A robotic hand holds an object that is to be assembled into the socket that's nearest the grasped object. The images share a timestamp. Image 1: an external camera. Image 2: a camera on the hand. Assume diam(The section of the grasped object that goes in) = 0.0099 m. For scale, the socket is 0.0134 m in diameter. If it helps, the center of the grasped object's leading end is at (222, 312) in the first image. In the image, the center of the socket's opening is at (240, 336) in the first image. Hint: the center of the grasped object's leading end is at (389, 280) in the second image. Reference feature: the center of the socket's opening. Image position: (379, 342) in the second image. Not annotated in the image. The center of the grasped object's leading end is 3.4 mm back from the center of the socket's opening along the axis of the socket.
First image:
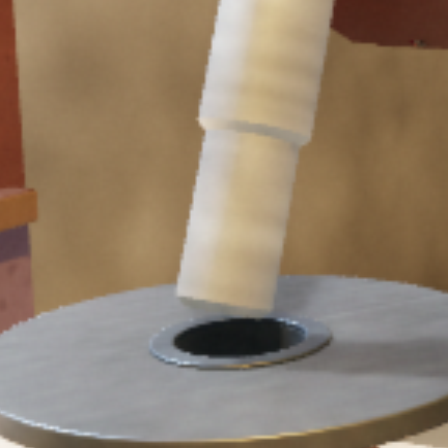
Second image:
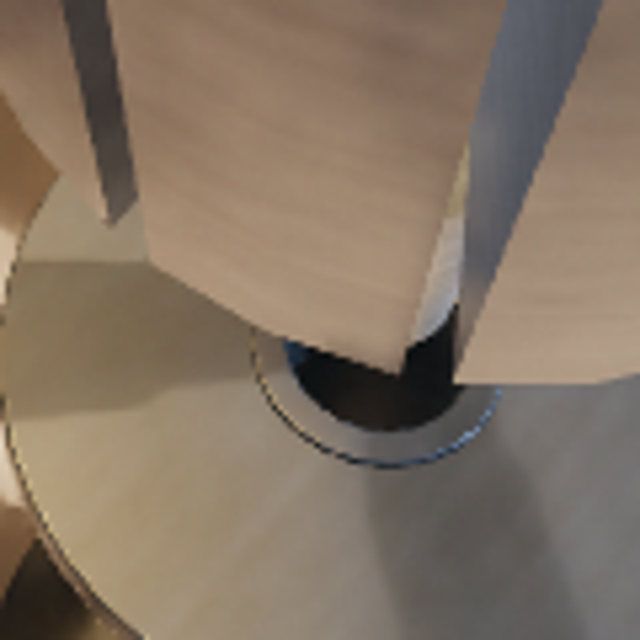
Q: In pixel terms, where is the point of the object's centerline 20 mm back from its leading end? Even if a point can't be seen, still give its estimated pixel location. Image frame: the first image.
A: (256, 120)

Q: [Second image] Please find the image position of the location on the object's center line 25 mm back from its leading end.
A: (410, 185)

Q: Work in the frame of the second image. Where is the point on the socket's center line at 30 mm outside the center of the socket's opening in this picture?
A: (445, 95)

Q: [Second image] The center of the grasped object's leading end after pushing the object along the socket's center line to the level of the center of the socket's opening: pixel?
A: (382, 305)

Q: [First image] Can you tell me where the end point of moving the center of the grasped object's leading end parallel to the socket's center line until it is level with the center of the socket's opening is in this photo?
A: (224, 345)

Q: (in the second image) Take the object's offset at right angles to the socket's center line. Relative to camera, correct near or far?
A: Near

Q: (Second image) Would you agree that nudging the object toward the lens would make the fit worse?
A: No

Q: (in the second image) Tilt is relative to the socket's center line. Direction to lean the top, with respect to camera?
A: Away from the camera.

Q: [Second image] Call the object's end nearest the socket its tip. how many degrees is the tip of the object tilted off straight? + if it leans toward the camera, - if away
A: -19°

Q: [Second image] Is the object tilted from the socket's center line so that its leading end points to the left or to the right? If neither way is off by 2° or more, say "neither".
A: neither

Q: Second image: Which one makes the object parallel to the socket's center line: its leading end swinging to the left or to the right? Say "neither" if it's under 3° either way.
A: neither

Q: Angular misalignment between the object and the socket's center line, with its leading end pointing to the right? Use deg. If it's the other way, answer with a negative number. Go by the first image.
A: -13
